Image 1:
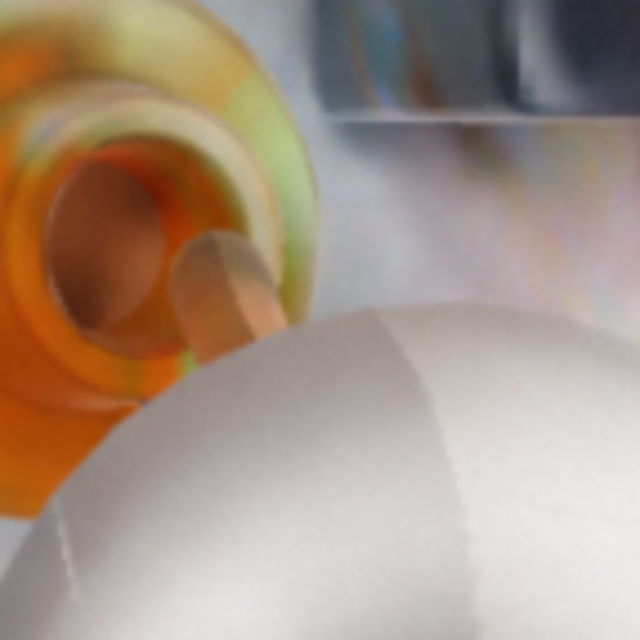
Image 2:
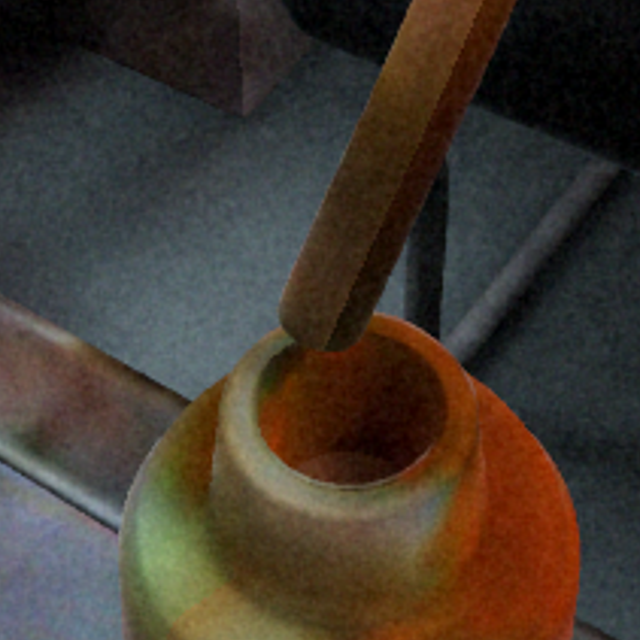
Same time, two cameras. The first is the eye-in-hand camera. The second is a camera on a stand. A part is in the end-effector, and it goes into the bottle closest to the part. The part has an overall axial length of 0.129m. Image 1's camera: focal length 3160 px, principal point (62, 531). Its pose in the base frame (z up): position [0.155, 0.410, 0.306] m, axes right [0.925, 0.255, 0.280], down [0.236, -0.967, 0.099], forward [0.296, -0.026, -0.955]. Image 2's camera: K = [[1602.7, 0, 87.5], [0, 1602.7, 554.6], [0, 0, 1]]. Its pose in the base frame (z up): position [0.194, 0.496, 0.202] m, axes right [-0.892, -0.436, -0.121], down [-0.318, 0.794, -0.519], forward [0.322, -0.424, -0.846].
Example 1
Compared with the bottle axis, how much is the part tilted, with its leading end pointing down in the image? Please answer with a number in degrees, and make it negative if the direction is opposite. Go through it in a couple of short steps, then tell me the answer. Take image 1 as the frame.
Leading end at (217, 278)
50 mm back along its center line: (308, 465)
If it were straight, that would be at (534, 301)
The difference has a component of 176.5 px down in the image
At about 19.56 px/mm, that's 176.5 / 19.56 = 9.0 mm
Its rear end leans asin(9.0 / 50) = 10° that way, so its leading end points up in the image
=> -10
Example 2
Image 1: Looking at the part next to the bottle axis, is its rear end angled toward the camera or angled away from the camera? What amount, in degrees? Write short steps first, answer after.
Leading end at (217, 278)
50 mm back along its center line: (308, 465)
If it were straight, that would be at (534, 301)
The difference has a component of 199.1 px toward the camera
At about 17.99 px/mm, that's 199.1 / 17.99 = 11.1 mm
Its rear end leans asin(11.1 / 50) = 13° that way, so its leading end points away from the camera
=> toward, 13 degrees
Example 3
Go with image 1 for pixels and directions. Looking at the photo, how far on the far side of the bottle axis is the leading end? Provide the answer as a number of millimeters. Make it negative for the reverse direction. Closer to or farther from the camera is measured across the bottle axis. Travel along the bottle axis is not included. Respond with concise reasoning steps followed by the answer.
Image 1: leading end at (217, 278), bottle at (148, 247)
Image 2: leading end at (317, 326), bottle at (348, 406)
Let g be the gap along the axis, d the offset away from image 1's camera, and s the offset downward in image 1
s ≈ 1.8 mm
In image 1 it looks 4.7 mm out along the axis: 0.31 g + 0.95 d - 0.01 s = 4.7
In image 2 it looks 5.9 mm out along the axis: 0.59 g + 0.11 d + 0.8 s = 5.9
Solving: g = 7.1 mm, d = 2.7 mm
=> +2.7
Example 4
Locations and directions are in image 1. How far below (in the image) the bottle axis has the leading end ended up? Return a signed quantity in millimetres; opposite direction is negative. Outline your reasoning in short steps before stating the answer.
Leading end at (217, 278), bottle at (148, 247)
Gap along the axis ≈ 7.0 mm
Pushed straight in, it lands at (184, 276)
Its miss has a component of 26.9 px down in the image
Scale that way ≈ 14.72 px/mm
Offset = 26.9 / 14.72 = 1.8 mm
=> +1.8
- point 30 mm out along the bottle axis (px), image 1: (302, 254)
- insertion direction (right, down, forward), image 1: [-0.28, -0.10, 0.95]
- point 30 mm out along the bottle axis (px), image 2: (356, 119)
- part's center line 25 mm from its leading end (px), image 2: (416, 40)
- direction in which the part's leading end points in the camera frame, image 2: [-0.14, 0.62, 0.77]
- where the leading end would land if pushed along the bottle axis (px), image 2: (317, 383)
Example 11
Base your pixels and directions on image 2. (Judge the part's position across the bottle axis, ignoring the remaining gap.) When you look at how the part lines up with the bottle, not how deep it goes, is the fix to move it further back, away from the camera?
No
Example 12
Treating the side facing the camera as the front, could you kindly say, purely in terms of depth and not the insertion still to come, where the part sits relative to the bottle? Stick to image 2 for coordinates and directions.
Behind it
